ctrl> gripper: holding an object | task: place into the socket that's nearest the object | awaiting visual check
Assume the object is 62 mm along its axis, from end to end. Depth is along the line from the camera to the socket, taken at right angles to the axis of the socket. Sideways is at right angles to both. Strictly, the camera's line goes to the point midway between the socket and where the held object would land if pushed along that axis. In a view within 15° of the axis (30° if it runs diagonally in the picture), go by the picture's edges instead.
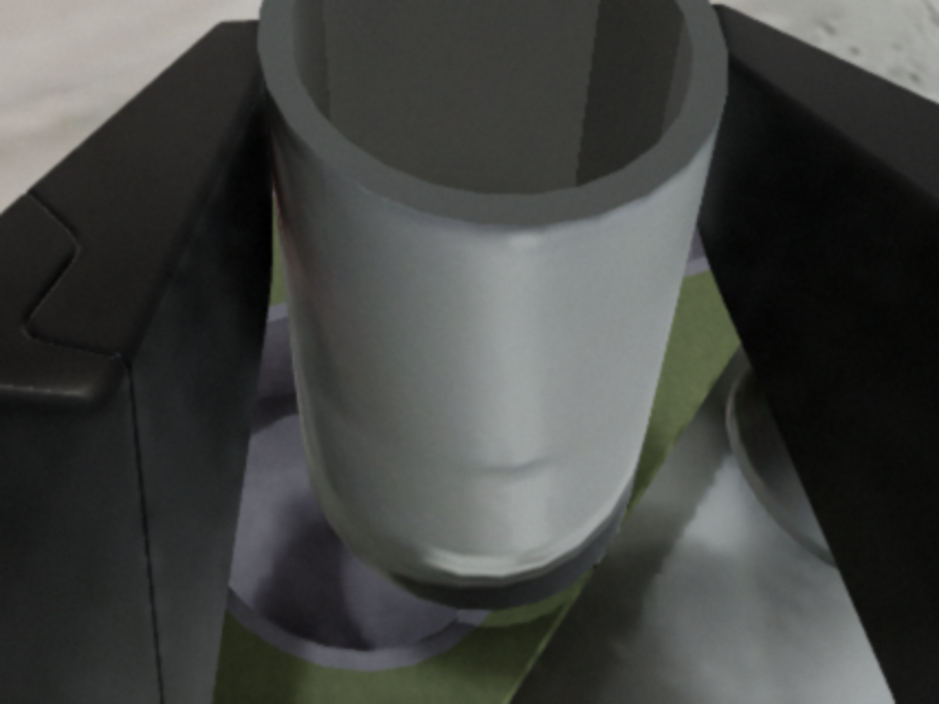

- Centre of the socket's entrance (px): [345, 465]
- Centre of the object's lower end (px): [465, 437]
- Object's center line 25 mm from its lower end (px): [472, 307]
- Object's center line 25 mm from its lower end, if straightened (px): [529, 318]
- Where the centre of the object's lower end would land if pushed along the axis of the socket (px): [447, 470]
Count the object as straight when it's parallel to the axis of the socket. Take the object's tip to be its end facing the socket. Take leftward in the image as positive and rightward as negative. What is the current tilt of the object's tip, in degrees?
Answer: -12°
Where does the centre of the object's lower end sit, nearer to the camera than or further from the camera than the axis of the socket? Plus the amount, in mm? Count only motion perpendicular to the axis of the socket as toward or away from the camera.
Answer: 5.4 mm further
